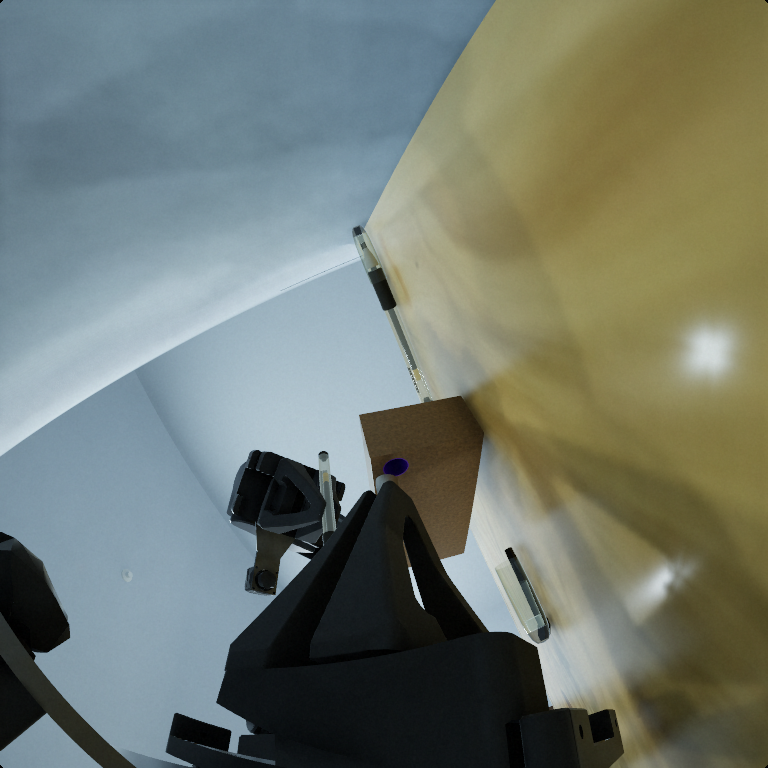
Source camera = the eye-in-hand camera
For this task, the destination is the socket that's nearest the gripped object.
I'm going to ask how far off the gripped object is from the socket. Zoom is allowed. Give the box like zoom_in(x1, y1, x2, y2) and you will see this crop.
zoom_in(330, 420, 430, 520)
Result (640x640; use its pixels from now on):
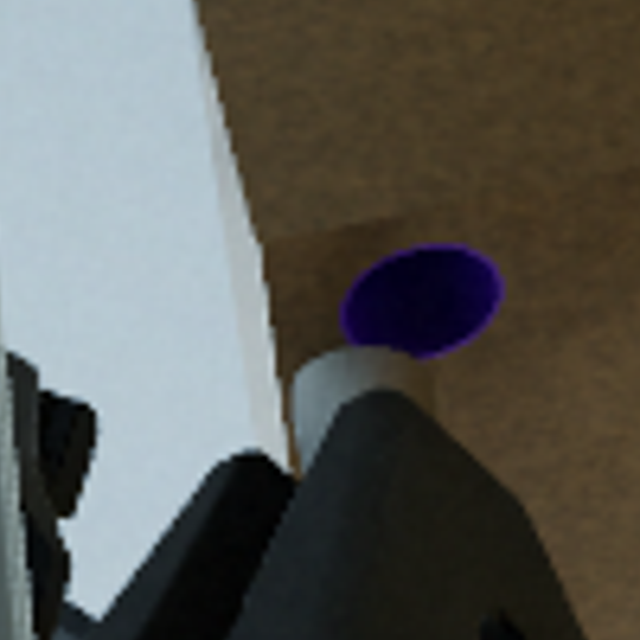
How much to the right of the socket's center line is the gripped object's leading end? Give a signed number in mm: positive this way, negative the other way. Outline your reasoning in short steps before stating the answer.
Leading end at (364,388), socket at (422,304)
Gap along the axis ≈ 1.7 mm
Pushed straight in, it lands at (358,368)
Its miss has a component of 79.6 px to the left
Scale that way ≈ 16.54 px/mm
Offset = 79.6 / 16.54 = 4.8 mm
Answer: -4.8
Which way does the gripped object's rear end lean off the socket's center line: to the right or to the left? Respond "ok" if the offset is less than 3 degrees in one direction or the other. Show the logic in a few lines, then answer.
Leading end at (364,388)
10 mm back along its center line: (370,527)
If it were straight, that would be at (401,513)
The difference has a component of 33.2 px to the left
At about 17.31 px/mm, that's 33.2 / 17.31 = 1.9 mm
Its rear end leans asin(1.9 / 10) = 11° that way, so its leading end points to the right
Answer: left
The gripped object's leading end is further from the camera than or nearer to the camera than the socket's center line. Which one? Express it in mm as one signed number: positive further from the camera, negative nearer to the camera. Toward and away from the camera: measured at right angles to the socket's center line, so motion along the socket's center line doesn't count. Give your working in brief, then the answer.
Leading end at (364,388), socket at (422,304)
Gap along the axis ≈ 1.7 mm
Pushed straight in, it lands at (358,368)
Its miss has a component of 43.1 px further from the camera
Scale that way ≈ 10.86 px/mm
Offset = 43.1 / 10.86 = 4.0 mm
Answer: 4.0
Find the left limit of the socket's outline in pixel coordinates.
(346,326)
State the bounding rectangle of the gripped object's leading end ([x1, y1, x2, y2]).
[291, 346, 436, 429]
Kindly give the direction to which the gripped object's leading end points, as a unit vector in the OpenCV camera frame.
[-0.03, -0.64, 0.77]
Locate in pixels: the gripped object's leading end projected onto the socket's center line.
(428,324)
